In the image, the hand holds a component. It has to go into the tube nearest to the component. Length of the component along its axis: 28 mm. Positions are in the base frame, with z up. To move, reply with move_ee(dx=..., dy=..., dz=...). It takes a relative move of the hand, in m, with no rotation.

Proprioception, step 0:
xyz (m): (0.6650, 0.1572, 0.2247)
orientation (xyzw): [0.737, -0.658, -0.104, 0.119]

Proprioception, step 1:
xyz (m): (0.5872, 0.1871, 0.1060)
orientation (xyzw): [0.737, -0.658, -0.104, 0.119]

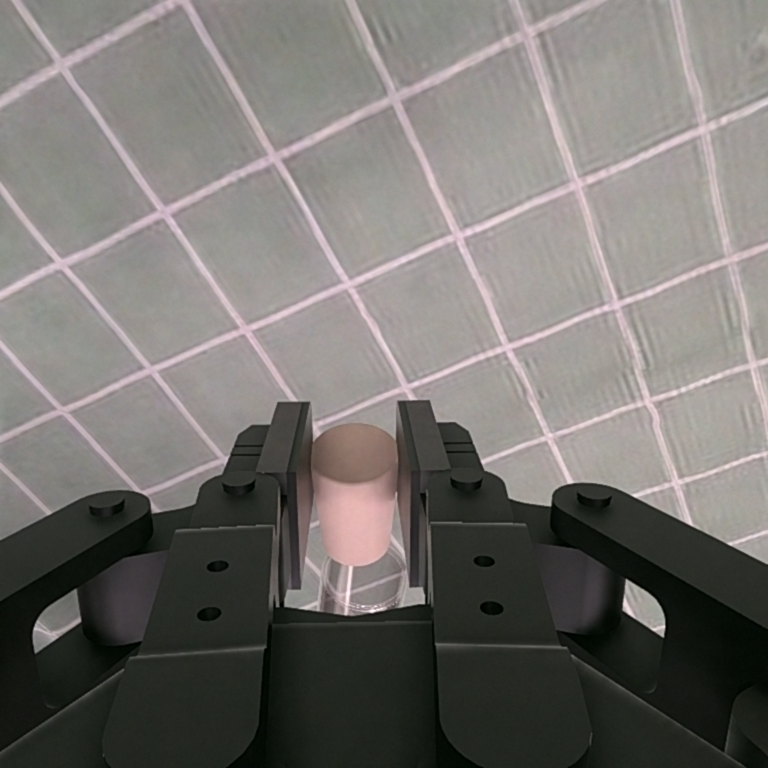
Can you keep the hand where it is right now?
move_ee(dx=0.0000, dy=0.0000, dz=0.0000)

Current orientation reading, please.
[0.737, -0.658, -0.104, 0.119]

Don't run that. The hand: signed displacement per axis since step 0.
(-0.0778, 0.0299, -0.1187)
